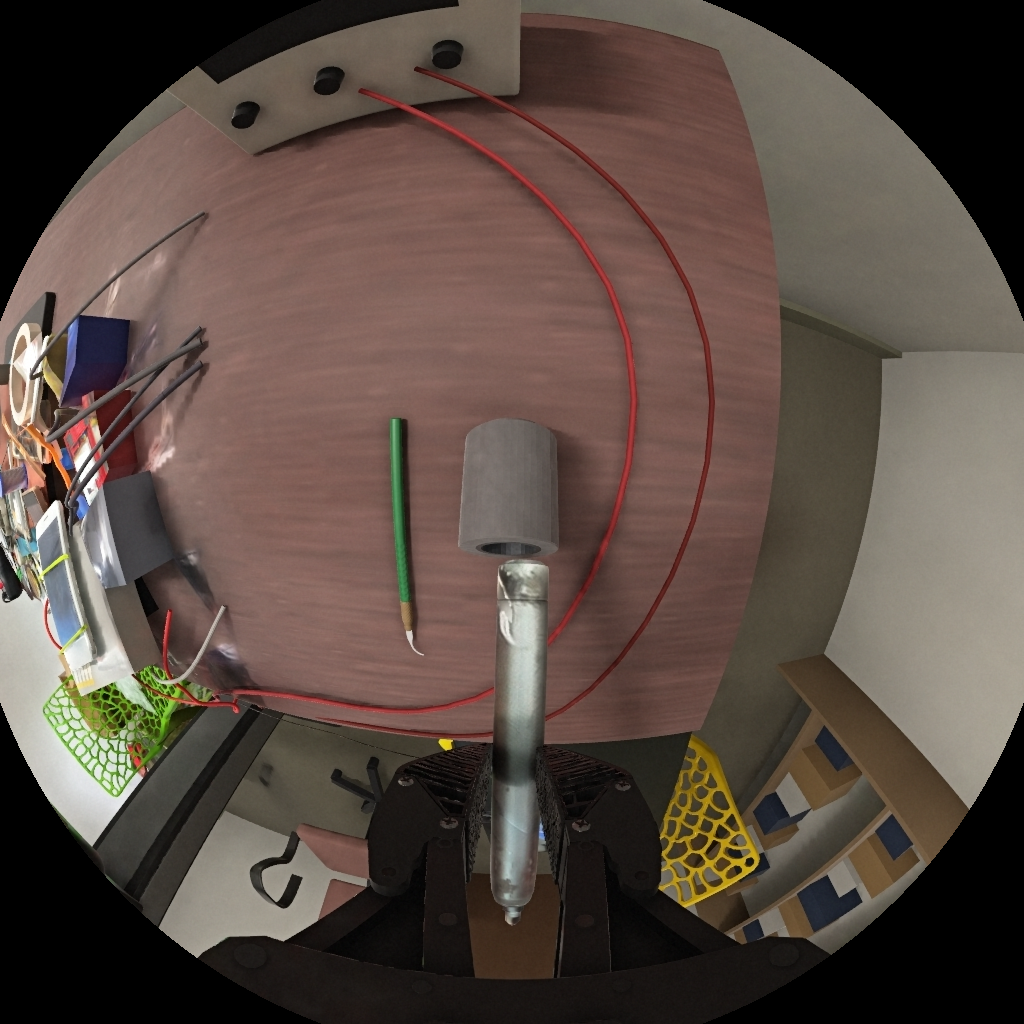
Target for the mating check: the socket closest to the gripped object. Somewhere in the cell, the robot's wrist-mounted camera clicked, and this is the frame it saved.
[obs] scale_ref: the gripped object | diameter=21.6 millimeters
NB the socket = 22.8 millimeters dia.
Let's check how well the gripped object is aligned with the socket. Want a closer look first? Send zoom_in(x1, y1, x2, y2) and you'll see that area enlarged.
zoom_in(420, 490, 650, 720)
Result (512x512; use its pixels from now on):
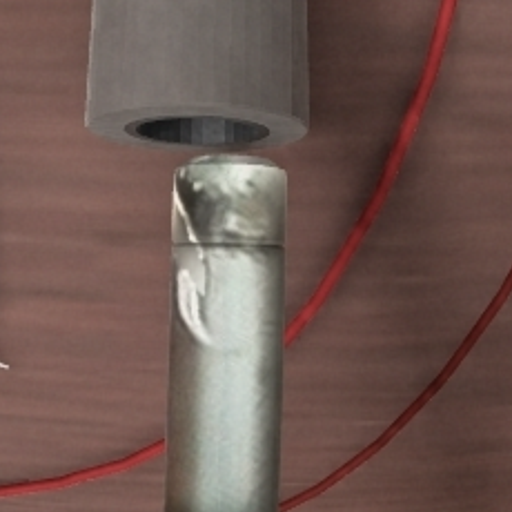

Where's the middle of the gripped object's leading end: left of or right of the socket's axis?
Right

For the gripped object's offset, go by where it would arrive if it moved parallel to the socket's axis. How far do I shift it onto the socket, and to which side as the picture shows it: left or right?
6.5 mm to the left

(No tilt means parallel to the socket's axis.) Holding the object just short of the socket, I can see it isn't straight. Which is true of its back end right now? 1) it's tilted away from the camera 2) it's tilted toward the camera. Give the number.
1

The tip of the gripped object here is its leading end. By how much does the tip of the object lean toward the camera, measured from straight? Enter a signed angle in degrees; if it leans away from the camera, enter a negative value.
2°

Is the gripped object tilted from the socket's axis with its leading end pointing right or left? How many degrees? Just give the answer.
0°

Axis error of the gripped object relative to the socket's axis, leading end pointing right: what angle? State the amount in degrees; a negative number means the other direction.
0

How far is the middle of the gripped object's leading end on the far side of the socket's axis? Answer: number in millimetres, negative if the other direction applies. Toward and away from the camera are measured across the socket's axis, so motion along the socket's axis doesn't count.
6.1

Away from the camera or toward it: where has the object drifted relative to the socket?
Away from it

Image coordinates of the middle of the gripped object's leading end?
[230, 160]

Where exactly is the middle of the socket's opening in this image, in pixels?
[196, 131]

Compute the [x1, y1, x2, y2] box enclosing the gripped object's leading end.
[180, 152, 281, 167]

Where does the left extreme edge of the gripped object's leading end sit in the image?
[180, 159]

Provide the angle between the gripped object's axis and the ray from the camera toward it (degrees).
82°

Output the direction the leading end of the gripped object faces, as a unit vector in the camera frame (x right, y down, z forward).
[0.03, -0.96, 0.27]

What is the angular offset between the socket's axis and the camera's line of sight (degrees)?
78°

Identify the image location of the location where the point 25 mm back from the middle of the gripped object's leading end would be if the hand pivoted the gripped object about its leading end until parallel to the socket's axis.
[228, 290]

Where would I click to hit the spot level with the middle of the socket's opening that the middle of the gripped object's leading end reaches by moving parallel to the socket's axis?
[231, 139]
